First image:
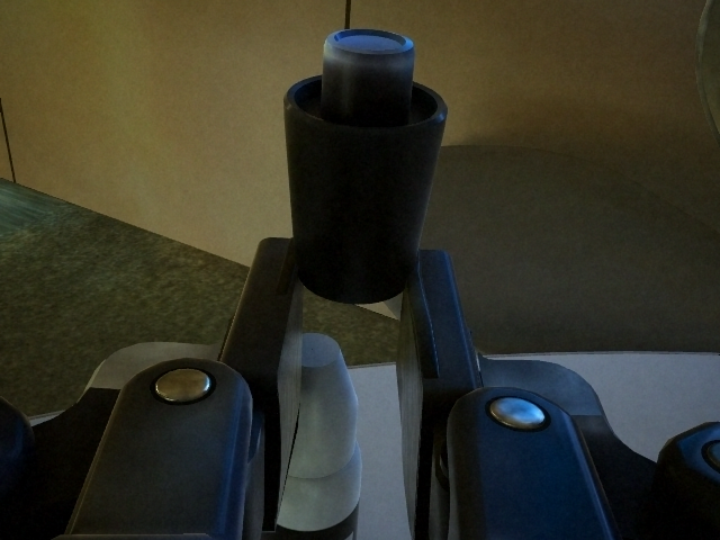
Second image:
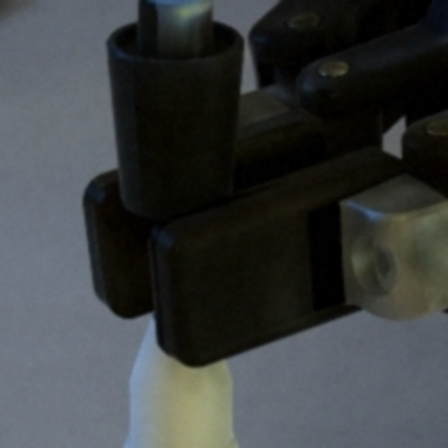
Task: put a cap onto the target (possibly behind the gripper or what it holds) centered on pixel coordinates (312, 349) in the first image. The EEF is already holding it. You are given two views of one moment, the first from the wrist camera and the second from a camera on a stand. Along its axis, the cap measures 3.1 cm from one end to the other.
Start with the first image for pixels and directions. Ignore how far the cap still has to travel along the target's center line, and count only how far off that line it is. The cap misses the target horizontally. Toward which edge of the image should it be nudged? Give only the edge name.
left

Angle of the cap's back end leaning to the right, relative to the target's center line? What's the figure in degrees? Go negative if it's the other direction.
0

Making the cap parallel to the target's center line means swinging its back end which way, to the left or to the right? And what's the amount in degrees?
0 degrees

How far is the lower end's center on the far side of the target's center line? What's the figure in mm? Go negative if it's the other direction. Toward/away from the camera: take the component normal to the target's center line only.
-2.4

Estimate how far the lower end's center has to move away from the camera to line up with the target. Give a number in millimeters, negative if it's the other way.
+2.4
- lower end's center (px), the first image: (353, 272)
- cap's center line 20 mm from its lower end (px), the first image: (364, 129)
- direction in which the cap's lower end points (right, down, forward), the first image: [-0.06, 0.84, 0.53]
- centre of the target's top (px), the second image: (180, 315)
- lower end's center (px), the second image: (176, 200)
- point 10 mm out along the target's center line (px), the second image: (180, 249)
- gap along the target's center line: 15.0 mm
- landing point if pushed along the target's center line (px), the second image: (176, 299)
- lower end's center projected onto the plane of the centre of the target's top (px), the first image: (347, 361)
